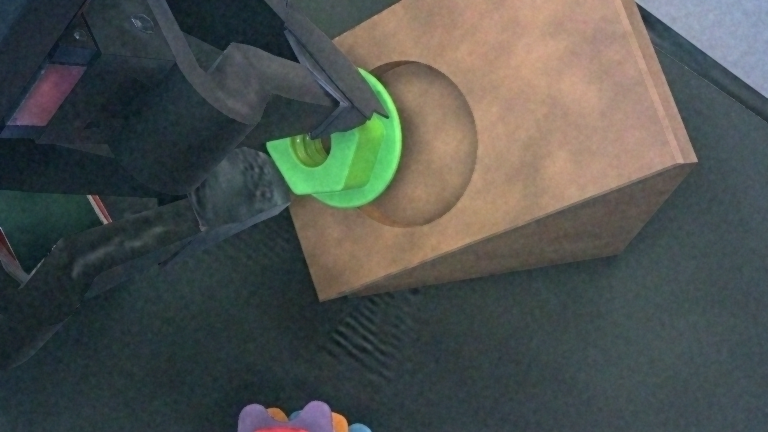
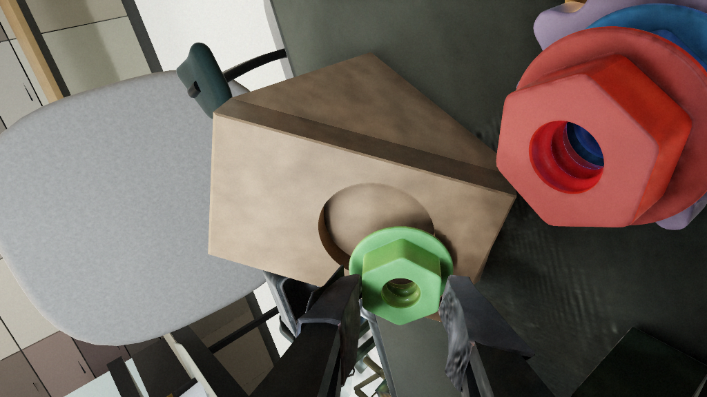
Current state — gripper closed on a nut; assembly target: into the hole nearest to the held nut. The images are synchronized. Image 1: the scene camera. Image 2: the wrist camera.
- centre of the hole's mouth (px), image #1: (401, 144)
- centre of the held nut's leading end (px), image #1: (343, 136)
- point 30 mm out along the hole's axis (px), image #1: (330, 145)
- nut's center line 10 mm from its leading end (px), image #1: (317, 139)
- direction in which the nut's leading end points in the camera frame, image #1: [0.57, -0.16, 0.81]
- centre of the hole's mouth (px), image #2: (375, 234)
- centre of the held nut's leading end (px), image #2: (400, 267)
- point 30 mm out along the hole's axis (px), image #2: (359, 295)
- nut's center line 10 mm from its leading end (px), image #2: (400, 287)
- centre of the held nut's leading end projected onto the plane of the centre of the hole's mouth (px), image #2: (402, 258)
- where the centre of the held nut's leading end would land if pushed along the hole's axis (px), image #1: (355, 136)
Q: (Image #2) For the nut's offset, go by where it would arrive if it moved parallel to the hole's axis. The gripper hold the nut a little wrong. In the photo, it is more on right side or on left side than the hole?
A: Right side
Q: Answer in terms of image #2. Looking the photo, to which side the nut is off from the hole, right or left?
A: Right
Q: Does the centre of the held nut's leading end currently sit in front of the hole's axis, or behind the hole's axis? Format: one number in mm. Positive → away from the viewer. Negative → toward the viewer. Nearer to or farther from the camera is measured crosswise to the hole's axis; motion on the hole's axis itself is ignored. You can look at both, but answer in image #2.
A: 7.9
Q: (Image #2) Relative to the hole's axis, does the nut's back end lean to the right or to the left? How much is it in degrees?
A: 6 degrees right
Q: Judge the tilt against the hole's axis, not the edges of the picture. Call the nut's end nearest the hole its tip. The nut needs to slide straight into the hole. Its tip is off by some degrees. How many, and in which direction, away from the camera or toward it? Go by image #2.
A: 3 degrees, away from the camera.
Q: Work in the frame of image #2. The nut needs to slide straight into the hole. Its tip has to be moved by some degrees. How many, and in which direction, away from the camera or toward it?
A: 3 degrees, toward the camera.
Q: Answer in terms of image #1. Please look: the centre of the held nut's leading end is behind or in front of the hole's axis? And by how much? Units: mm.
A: 13.0 mm behind
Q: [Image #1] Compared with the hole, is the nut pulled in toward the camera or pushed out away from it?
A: Pushed out
